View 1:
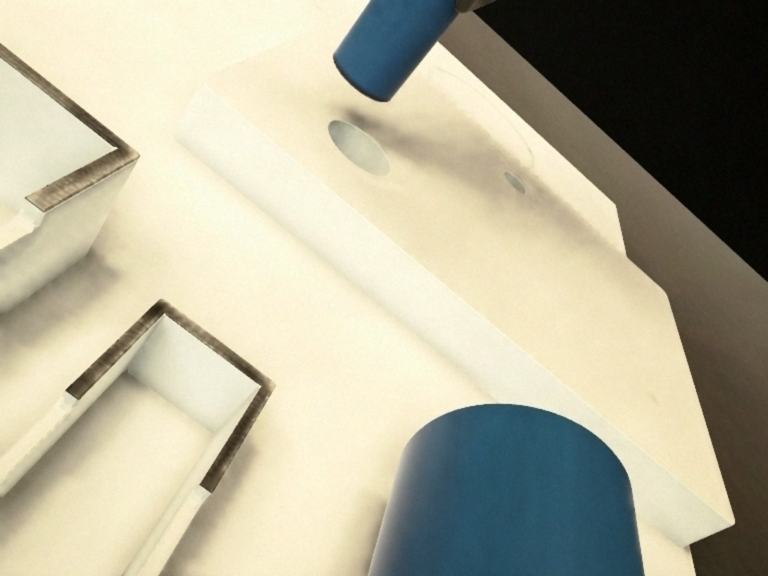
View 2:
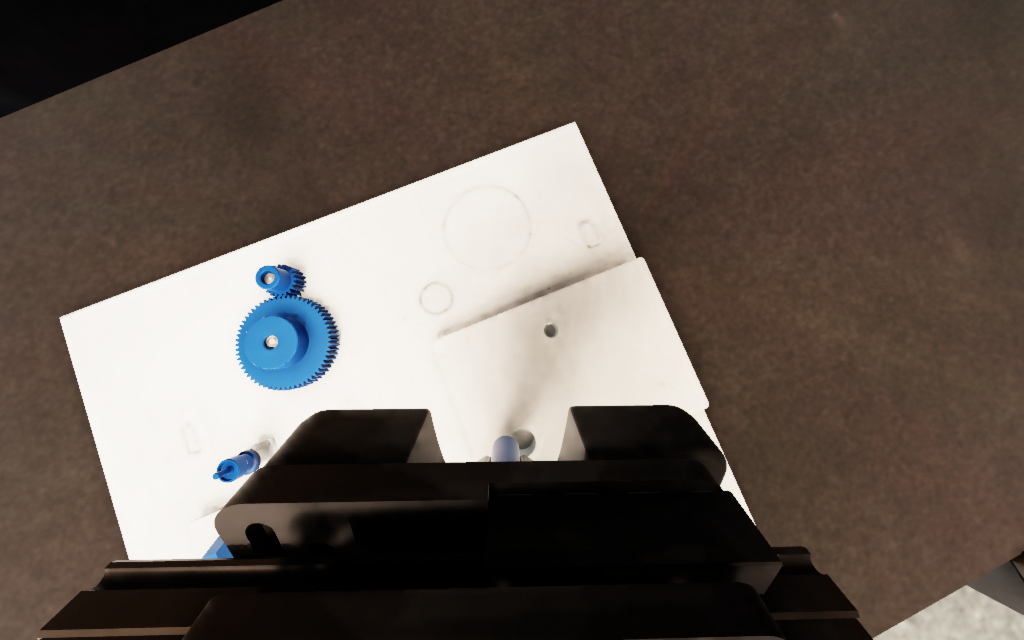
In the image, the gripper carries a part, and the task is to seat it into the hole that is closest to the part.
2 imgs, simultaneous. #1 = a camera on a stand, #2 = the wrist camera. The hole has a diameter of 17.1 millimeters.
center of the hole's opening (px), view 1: (360,147)
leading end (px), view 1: (361,78)
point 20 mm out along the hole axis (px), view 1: (415,78)
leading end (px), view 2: (505,449)
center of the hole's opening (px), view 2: (521,443)
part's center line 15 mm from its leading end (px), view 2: (505,459)
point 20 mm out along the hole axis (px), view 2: (523,454)
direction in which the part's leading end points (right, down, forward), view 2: [-0.02, 0.07, 1.00]
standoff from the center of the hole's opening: 11.0 mm
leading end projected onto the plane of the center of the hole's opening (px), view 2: (505,443)
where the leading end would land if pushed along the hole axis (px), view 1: (333,115)

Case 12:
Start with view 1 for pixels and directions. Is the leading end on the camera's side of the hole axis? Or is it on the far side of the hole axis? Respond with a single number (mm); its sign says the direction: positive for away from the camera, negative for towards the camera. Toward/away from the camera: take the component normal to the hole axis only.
4.2

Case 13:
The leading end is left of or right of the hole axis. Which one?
left

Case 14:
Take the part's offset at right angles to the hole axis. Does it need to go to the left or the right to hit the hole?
right
